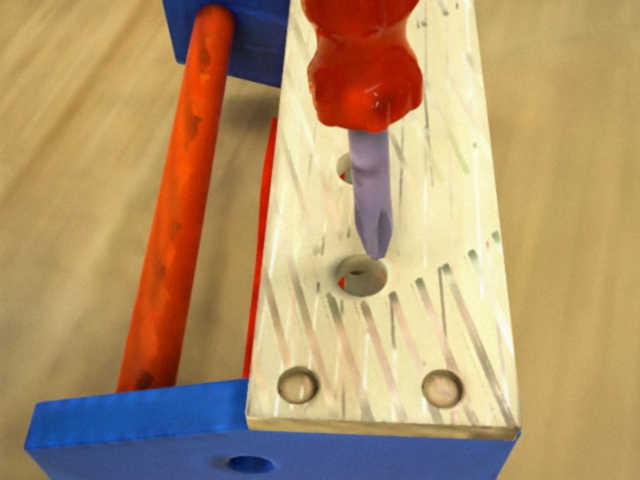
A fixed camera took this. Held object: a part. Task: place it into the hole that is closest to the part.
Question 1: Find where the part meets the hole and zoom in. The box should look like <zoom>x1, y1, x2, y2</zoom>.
<zoom>280, 160, 450, 330</zoom>
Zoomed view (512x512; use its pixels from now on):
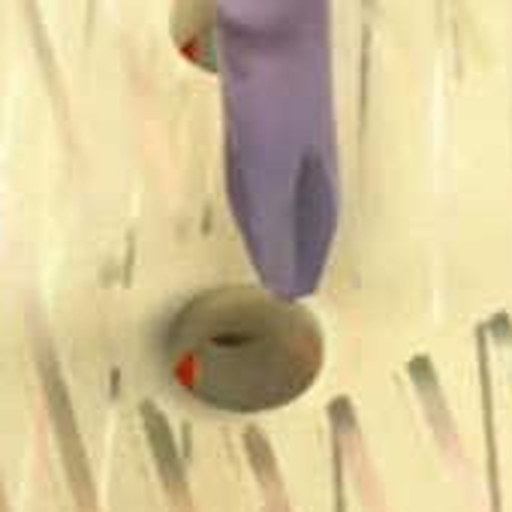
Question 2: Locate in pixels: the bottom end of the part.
(290, 287)
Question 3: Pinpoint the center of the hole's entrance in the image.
(246, 344)
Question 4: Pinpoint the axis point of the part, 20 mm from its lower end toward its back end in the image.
(279, 138)
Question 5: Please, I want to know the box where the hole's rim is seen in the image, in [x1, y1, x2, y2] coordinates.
[168, 281, 324, 411]
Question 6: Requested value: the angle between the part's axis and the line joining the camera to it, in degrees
40
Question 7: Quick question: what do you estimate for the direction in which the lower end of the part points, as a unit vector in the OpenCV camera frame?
[0.10, 0.65, 0.75]
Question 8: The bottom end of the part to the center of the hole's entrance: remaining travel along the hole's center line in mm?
9 mm
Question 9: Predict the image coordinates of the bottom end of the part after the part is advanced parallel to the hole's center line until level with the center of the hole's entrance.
(285, 343)
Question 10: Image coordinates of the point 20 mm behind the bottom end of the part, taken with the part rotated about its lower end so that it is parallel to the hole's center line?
(301, 153)
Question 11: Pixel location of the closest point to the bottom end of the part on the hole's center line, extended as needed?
(249, 288)
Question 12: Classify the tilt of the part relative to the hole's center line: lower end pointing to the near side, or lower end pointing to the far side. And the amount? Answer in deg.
5 deg to the near side
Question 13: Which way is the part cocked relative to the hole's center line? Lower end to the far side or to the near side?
near side
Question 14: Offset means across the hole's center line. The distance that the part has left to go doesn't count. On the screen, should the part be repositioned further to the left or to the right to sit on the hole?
It should be repositioned further to the left.
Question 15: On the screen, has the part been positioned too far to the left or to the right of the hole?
It has been positioned too far to the right.
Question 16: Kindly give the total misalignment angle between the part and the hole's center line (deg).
7
